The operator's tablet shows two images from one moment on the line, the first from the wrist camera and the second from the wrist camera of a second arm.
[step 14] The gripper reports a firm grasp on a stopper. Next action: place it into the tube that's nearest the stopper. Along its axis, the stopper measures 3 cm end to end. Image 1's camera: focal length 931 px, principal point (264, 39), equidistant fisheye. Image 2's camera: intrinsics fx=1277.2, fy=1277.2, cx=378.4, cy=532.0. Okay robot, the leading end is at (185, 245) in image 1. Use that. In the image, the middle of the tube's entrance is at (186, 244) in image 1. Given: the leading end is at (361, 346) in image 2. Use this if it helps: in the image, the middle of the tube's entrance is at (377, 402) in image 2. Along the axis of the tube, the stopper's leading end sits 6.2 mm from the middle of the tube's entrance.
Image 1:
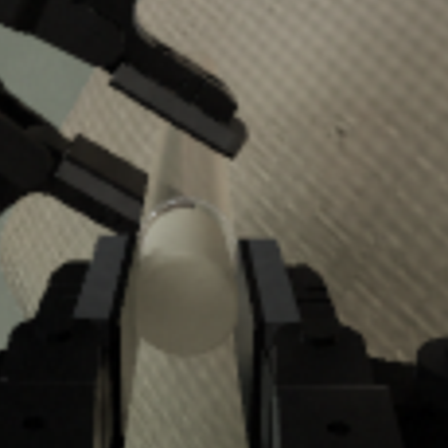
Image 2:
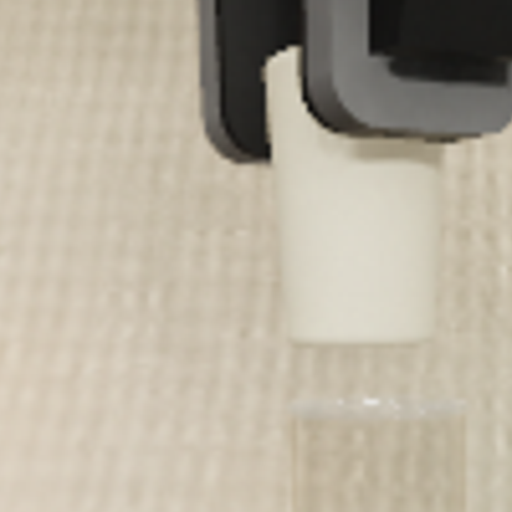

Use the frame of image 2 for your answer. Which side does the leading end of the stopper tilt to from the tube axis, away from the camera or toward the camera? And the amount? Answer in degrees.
Toward, 1°
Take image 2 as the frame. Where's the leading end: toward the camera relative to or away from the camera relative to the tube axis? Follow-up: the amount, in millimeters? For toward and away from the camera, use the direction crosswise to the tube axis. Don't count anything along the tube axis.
Toward, 1 mm
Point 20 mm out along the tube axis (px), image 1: (184, 282)
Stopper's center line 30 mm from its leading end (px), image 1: (184, 308)
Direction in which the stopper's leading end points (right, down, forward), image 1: [-0.07, -0.15, 0.99]
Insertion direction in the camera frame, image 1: [-0.06, -0.14, 0.99]
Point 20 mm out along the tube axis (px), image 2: (374, 217)
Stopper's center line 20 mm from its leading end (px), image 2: (357, 157)
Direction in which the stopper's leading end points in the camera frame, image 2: [0.02, 0.99, 0.16]
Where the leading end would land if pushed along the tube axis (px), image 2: (362, 403)
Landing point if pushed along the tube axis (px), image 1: (186, 234)
